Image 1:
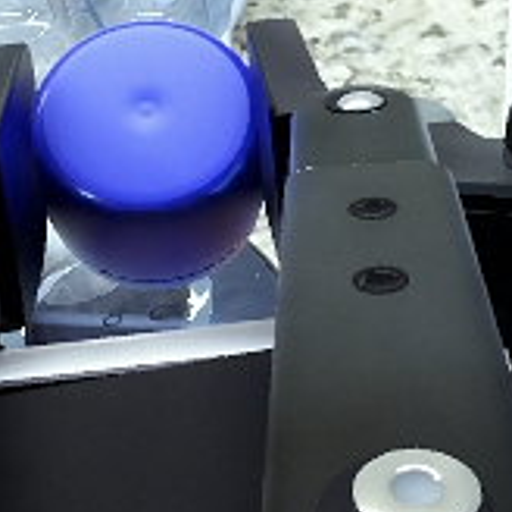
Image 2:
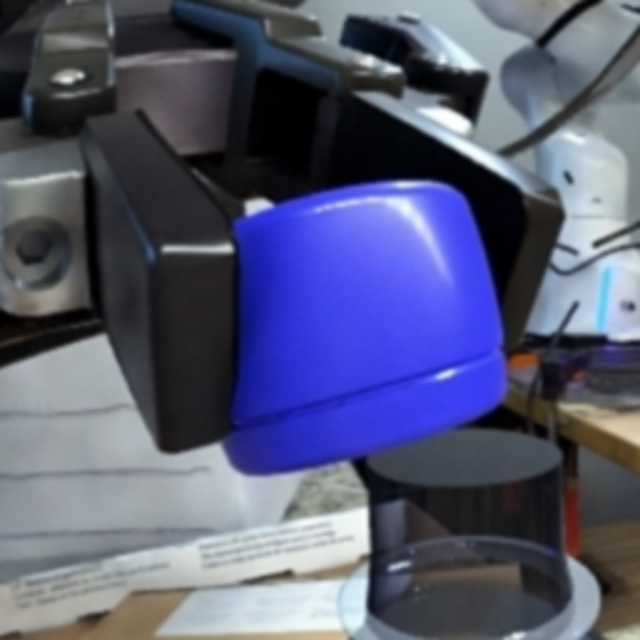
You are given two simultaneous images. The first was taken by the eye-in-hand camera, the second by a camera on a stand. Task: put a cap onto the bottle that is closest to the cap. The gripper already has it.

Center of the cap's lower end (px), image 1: (157, 192)
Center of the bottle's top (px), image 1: (75, 232)
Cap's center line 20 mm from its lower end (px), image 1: (147, 117)
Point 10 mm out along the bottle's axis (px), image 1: (57, 189)
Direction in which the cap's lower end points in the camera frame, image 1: [0.03, 0.57, 0.82]
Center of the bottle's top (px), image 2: (464, 452)
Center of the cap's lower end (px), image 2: (368, 429)
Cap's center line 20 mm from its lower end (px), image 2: (323, 237)
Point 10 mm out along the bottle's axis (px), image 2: (463, 367)
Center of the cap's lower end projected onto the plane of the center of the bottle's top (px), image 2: (372, 478)
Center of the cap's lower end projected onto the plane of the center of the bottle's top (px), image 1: (164, 215)

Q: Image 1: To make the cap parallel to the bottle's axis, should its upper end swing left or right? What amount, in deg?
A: Left, 4°

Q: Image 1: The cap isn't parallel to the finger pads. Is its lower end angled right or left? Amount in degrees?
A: Left, 1°

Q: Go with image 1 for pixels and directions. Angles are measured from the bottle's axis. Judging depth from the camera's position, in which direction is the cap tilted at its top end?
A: Toward the camera's position
